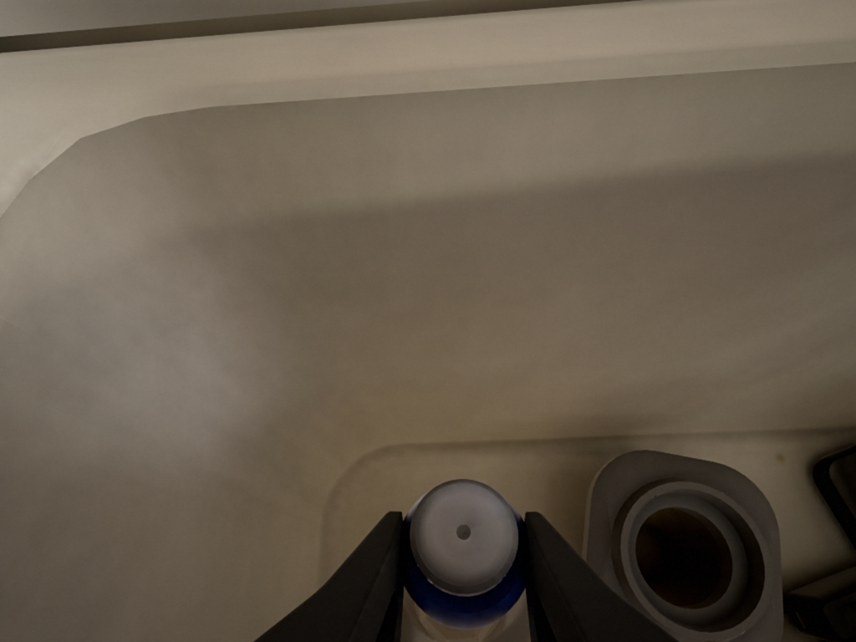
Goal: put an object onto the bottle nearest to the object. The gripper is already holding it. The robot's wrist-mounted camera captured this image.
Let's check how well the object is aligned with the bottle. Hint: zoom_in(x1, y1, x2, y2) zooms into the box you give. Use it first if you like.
zoom_in(320, 332, 630, 642)
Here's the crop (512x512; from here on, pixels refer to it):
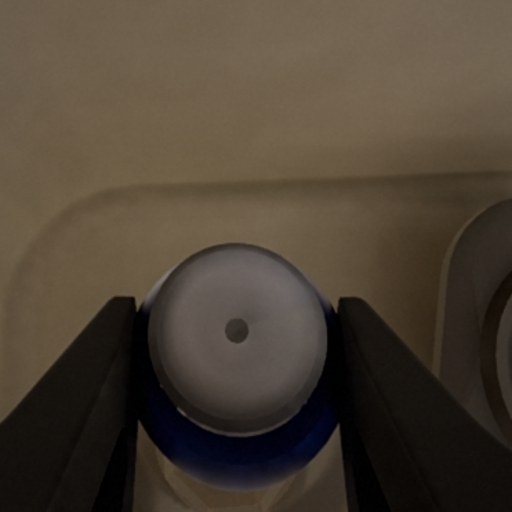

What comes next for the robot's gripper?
Tilt the object's tail end 9.6° toward the bottom of the picture, pivoting on its leading end. Shift the object 1.7 mm left and 9.8 mm toward the bottom of the picture. Then push it straight on.

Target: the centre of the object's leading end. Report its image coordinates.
(237, 375)

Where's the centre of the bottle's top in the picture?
(227, 441)

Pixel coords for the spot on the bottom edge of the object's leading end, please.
(240, 492)

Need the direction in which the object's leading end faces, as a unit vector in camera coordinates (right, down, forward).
[0.06, 0.53, 0.84]

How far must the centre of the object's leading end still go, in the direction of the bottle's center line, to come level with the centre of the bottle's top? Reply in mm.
Unclear when looking along the axis: probably 16 to 32 mm. A look from the side would settle it.

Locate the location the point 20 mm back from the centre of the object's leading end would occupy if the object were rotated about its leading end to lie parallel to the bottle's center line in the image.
(237, 381)

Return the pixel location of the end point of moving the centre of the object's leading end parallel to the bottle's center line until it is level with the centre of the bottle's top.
(237, 370)

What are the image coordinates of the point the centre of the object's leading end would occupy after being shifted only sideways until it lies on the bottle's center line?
(225, 460)
